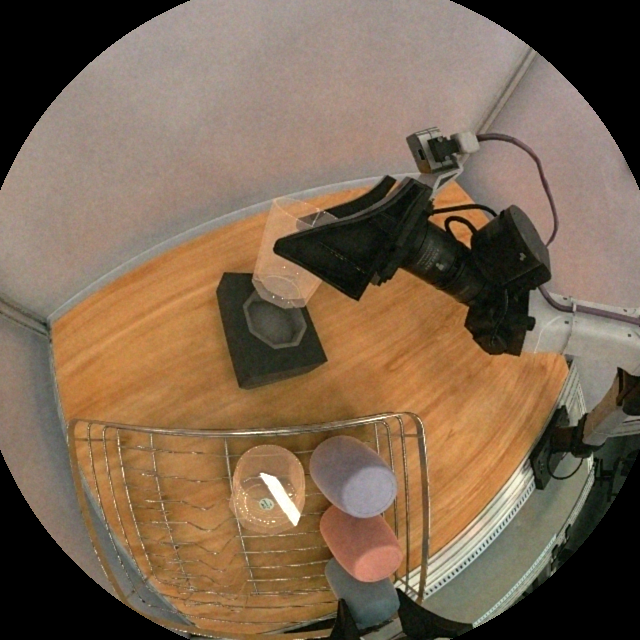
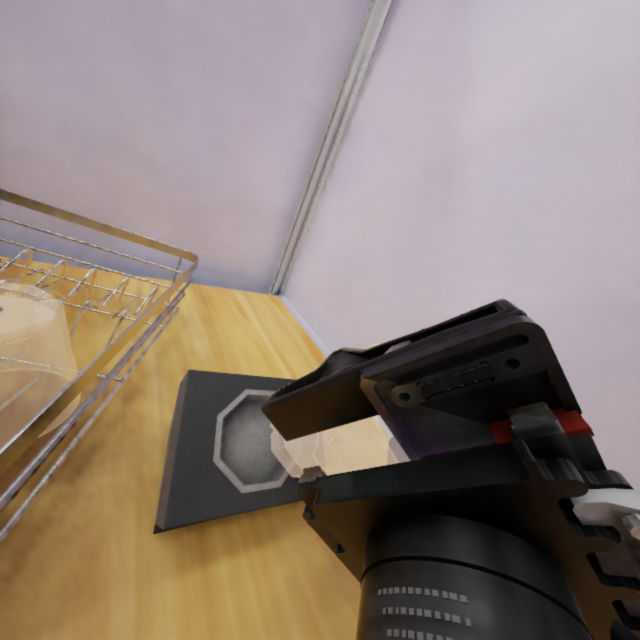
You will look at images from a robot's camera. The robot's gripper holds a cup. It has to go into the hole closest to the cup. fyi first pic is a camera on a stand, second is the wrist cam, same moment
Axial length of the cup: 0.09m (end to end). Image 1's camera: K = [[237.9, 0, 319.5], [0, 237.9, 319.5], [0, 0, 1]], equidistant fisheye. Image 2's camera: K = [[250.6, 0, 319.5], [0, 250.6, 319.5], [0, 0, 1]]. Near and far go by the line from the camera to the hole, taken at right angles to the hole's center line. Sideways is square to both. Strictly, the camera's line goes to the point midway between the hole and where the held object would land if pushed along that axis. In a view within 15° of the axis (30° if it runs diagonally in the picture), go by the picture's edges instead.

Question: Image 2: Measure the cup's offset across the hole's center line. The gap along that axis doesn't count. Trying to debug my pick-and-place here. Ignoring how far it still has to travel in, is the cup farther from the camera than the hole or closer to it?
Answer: Farther
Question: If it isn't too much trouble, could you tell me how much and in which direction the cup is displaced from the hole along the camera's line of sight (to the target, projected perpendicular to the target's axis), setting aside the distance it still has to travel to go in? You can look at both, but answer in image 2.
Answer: 20.3 mm away from the camera
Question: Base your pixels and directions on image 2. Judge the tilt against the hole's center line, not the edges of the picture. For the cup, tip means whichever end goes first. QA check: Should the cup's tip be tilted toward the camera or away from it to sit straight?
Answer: The tip should be tilted 16° away from the camera.
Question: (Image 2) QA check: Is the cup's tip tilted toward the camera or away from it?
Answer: The tip is tilted 16° toward the camera.
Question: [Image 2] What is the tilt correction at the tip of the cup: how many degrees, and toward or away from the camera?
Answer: 16° away from the camera
